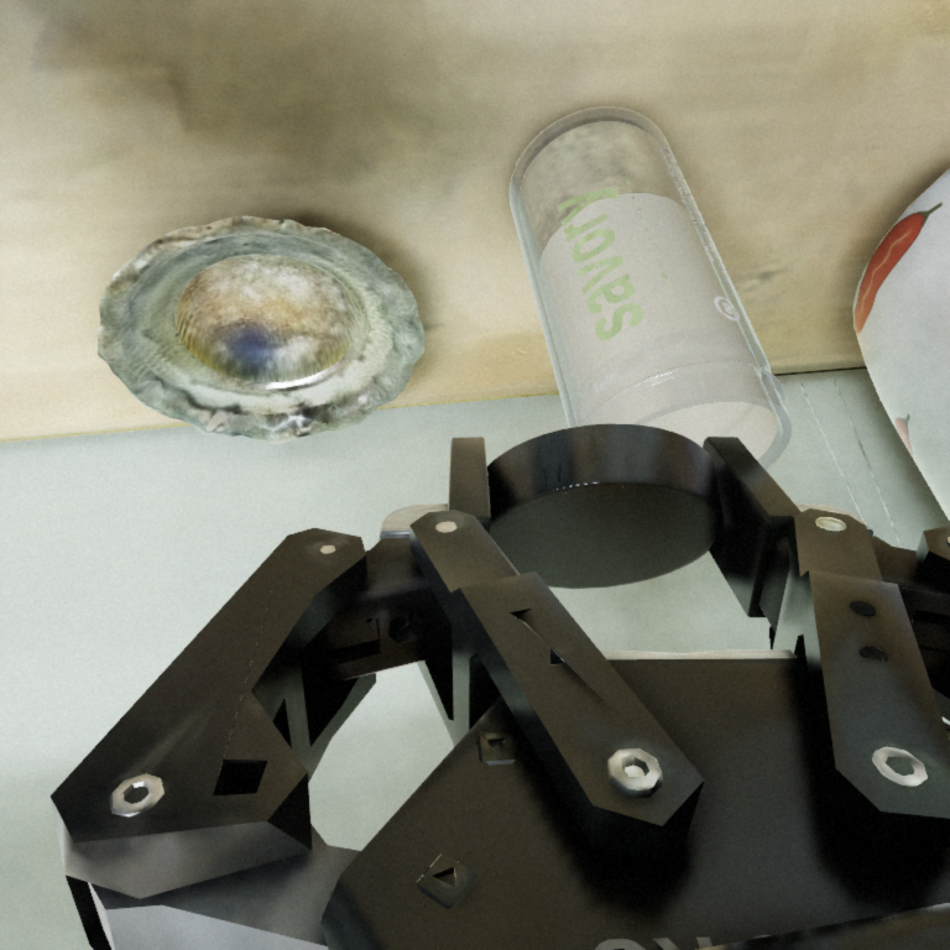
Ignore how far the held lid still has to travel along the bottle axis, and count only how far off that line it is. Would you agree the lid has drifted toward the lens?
Yes
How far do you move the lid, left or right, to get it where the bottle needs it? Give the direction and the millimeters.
21.2 mm right
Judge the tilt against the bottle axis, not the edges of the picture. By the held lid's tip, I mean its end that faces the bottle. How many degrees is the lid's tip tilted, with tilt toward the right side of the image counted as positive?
7°
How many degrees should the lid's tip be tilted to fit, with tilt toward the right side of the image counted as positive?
-7°
